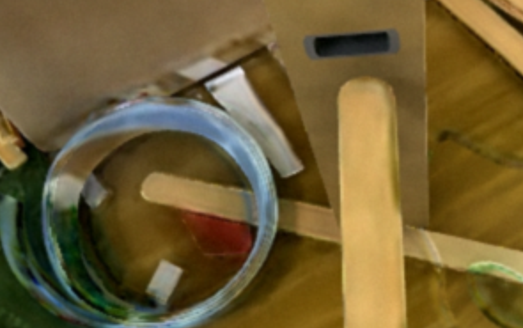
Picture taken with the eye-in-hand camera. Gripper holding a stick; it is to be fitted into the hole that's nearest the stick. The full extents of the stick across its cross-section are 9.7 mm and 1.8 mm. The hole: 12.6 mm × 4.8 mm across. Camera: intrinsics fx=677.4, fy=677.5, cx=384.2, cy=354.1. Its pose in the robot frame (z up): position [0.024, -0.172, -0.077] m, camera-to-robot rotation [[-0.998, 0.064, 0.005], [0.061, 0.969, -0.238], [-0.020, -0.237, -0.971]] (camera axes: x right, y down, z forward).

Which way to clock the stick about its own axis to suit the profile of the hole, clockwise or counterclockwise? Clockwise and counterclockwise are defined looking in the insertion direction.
counterclockwise

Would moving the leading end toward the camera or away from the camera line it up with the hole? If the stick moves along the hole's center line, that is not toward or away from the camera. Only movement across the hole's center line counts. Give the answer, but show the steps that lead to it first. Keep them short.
Leading end at (365, 78), hole at (352, 44)
Gap along the axis ≈ 3.5 mm
Pushed straight in, it lands at (365, 60)
Its miss has a component of 15.6 px away from the camera
Scale that way ≈ 4.0 px/mm
Offset = 15.6 / 4.0 = 3.9 mm
Answer: toward

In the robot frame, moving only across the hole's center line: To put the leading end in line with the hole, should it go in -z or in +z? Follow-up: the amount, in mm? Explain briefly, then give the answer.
Move right ≈ -2.1 mm, along [-1.00, 0.03, -0.04]
Move away from the camera ≈ -3.9 mm, along [0.04, 0.00, -1.00]
z: -2.1 × -0.04 + -3.9 × -1.0 = 4.0 mm
Answer: +z, 4.0 mm

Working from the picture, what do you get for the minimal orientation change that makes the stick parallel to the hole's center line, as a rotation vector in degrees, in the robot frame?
[0, 0, 0]

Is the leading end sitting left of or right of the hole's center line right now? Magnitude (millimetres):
right, 2.1 mm

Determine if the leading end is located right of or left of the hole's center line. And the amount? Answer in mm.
right, 2.1 mm

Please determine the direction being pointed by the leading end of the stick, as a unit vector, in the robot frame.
[-0.02, -1.00, 0.01]

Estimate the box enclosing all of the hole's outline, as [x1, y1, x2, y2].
[311, 31, 391, 57]

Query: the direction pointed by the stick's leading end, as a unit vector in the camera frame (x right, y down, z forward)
[-0.04, -0.97, 0.23]

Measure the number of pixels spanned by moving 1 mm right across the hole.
6.1
